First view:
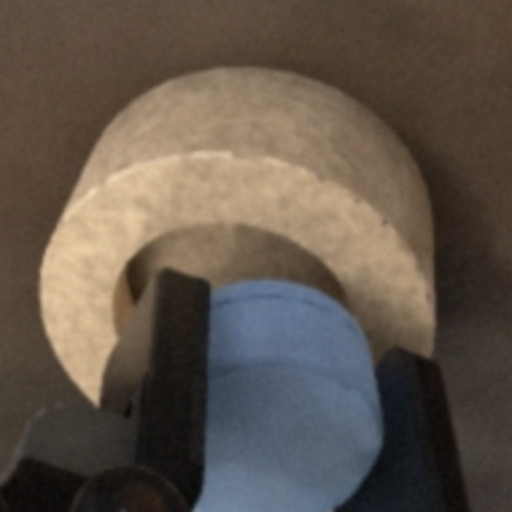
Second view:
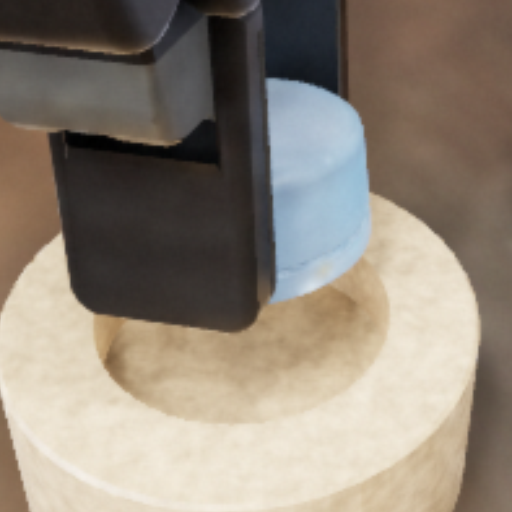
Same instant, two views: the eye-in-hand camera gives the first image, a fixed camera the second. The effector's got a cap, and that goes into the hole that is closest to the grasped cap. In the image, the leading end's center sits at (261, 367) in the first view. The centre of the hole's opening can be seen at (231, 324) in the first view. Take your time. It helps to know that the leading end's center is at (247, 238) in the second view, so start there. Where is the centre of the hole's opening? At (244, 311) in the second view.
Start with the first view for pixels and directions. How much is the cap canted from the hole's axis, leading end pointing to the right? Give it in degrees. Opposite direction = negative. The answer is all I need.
-9
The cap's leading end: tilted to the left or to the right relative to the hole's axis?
left
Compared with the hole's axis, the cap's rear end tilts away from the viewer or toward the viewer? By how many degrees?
toward, 4°
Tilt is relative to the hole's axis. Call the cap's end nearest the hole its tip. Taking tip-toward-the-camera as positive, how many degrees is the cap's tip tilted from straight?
-4 degrees
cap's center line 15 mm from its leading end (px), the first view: (267, 443)
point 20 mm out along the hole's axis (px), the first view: (210, 423)
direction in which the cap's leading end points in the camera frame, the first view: [-0.02, -0.43, 0.90]
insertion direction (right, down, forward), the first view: [0.15, -0.46, 0.87]
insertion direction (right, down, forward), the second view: [-0.07, 0.78, 0.62]
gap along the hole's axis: 0.7 cm
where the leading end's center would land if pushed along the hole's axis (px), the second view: (249, 281)
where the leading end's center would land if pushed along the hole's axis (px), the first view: (267, 333)
